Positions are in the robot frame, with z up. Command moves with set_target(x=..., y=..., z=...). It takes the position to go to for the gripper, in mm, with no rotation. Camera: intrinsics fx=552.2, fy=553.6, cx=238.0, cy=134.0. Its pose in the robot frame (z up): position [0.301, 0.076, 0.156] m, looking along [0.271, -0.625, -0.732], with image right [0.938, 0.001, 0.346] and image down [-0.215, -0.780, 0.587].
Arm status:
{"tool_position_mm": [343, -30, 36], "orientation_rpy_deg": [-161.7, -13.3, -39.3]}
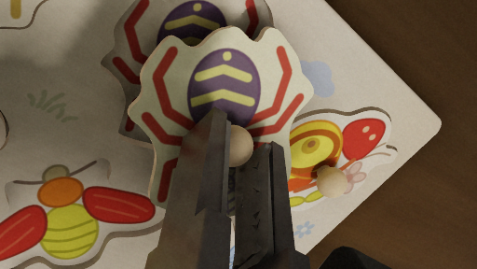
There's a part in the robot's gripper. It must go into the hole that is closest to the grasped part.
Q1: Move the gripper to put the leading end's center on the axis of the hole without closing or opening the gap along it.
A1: set_target(x=340, y=-22, z=36)
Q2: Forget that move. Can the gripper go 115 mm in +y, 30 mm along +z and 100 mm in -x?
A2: set_target(x=243, y=85, z=66)
